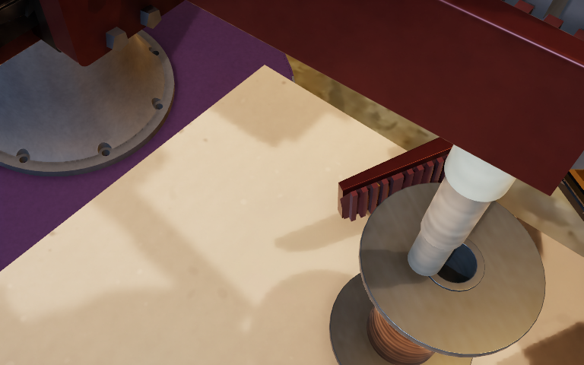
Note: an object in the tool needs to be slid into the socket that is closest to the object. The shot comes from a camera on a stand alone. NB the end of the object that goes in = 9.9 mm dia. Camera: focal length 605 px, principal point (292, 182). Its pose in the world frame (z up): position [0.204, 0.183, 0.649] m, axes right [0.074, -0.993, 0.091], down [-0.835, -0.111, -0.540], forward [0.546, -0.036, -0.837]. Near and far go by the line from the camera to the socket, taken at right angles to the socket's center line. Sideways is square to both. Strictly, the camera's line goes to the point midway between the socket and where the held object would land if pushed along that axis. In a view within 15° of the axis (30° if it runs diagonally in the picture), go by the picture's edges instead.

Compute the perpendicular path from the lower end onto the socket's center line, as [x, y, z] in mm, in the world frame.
[2.8, -9.7, 0.0]
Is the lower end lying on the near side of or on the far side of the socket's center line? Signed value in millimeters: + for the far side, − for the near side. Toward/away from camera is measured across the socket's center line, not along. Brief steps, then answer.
Lower end at (423, 261), socket at (453, 260)
Gap along the axis ≈ 2.9 mm
Pushed straight in, it lands at (421, 265)
Its miss has a component of 22.4 px to the near side
Scale that way ≈ 2.93 px/mm
Offset = 22.4 / 2.93 = 7.6 mm
Final answer: -7.6
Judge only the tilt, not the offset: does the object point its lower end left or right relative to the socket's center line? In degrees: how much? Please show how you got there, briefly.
Lower end at (423, 261)
50 mm back along its center line: (485, 160)
If it were straight, that would be at (487, 162)
The difference has a component of 2.8 px left
At about 4.74 px/mm, that's 2.8 / 4.74 = 0.6 mm
Its top leans asin(0.6 / 50) = 1° that way, so its lower end points right
Final answer: 1° right
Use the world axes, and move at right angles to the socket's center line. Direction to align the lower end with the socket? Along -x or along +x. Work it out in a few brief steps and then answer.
Move right ≈ 6.7 mm, along [-0.54, -0.84, 0.00]
Move to the far side ≈ 7.6 mm, along [0.84, -0.54, 0.00]
x: 6.7 × -0.54 + 7.6 × 0.84 = 2.8 mm
Final answer: +x
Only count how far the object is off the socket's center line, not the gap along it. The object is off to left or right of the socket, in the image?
Left
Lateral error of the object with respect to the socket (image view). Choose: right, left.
Left
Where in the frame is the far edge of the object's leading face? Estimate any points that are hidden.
(432, 249)
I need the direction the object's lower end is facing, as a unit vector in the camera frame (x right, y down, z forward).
[-0.08, 0.55, 0.83]
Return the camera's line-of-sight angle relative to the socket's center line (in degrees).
32
